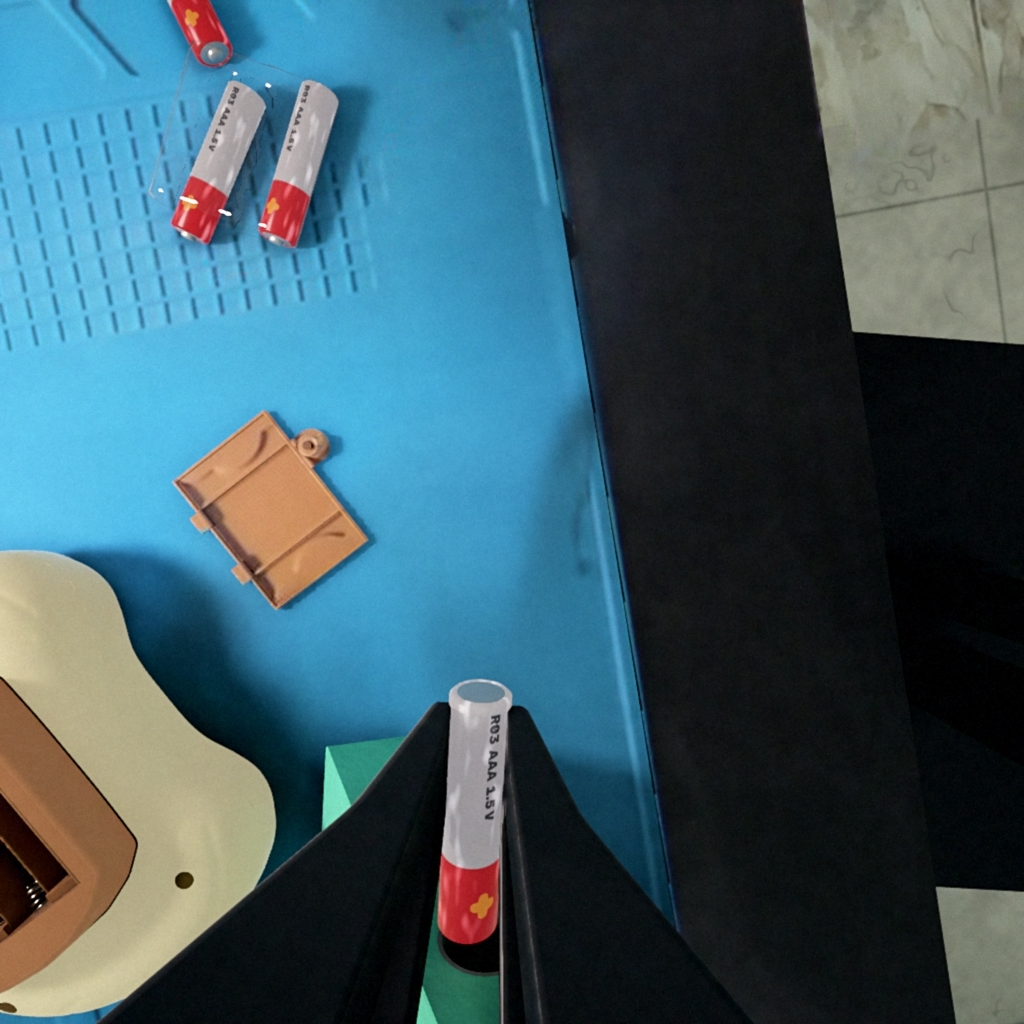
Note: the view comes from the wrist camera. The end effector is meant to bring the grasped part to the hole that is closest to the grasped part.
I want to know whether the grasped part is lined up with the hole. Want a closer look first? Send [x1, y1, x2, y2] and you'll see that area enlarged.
[270, 704, 590, 1024]
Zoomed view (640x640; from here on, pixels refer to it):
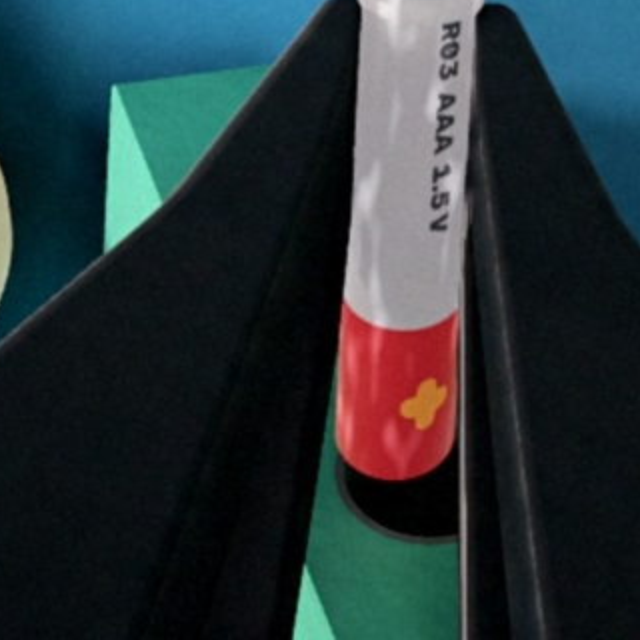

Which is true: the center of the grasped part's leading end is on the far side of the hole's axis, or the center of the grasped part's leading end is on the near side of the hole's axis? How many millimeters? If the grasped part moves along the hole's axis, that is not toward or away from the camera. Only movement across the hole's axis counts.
0.1 mm to the near side

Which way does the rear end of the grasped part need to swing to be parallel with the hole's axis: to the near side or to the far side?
far side

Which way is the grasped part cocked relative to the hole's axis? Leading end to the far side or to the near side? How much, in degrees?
5° to the far side

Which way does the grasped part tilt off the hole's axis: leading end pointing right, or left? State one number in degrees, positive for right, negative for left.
0

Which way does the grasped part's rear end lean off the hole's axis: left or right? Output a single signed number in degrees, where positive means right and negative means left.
0

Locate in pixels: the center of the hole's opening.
(427, 469)

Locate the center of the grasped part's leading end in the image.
(393, 446)

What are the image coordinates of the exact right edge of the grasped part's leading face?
(451, 449)

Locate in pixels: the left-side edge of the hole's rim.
(343, 464)

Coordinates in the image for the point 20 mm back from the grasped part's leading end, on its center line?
(406, 238)

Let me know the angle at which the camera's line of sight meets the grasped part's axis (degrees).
47

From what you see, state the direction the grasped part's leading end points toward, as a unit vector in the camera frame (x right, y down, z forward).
[-0.06, 0.99, 0.15]

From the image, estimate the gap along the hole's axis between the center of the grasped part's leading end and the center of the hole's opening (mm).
2.1

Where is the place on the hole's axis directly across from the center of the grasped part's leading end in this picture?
(429, 447)

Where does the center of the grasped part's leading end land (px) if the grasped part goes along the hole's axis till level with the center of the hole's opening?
(392, 468)

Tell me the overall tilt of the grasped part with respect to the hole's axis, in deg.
5
